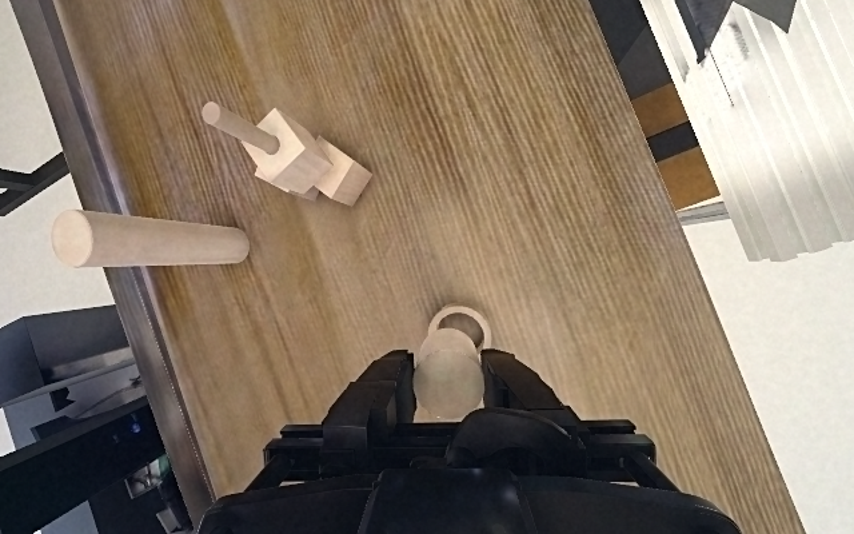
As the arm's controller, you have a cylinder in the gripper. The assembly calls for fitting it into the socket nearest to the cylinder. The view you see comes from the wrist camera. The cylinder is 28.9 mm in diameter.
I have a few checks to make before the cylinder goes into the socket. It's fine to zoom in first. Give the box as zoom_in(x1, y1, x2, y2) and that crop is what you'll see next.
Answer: zoom_in(380, 280, 520, 420)
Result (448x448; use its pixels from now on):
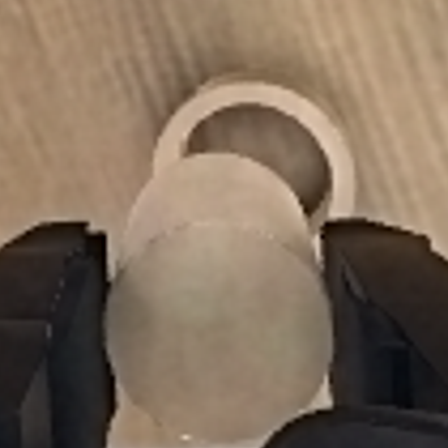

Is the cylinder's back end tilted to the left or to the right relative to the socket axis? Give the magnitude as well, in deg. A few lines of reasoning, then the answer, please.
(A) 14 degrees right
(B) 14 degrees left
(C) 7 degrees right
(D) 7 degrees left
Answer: Leading end at (217, 241)
30 mm back along its center line: (218, 334)
If it were straight, that would be at (186, 329)
The difference has a component of 31.6 px to the right
At about 8.21 px/mm, that's 31.6 / 8.21 = 3.8 mm
Its back end leans asin(3.8 / 30) = 7° that way, so its leading end points to the left
=> C

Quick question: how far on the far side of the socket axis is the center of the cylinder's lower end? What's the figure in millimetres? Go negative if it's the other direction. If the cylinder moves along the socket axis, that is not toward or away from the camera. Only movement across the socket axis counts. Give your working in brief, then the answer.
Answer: Leading end at (217, 241), socket at (251, 182)
Gap along the axis ≈ 36.8 mm
Pushed straight in, it lands at (240, 173)
Its miss has a component of 4.6 px nearer to the camera
Scale that way ≈ 4.83 px/mm
Offset = 4.6 / 4.83 = 1.0 mm
=> -1.0

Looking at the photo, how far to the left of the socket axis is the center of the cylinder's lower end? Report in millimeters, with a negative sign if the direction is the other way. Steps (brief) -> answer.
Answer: Leading end at (217, 241), socket at (251, 182)
Gap along the axis ≈ 36.8 mm
Pushed straight in, it lands at (240, 173)
Its miss has a component of 12.9 px to the left
Scale that way ≈ 5.05 px/mm
Offset = 12.9 / 5.05 = 2.6 mm
=> 2.6
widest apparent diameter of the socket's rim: 162 px
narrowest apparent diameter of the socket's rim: 152 px
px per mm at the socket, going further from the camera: 4.8
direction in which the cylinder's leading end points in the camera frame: [0.08, -0.05, 1.00]
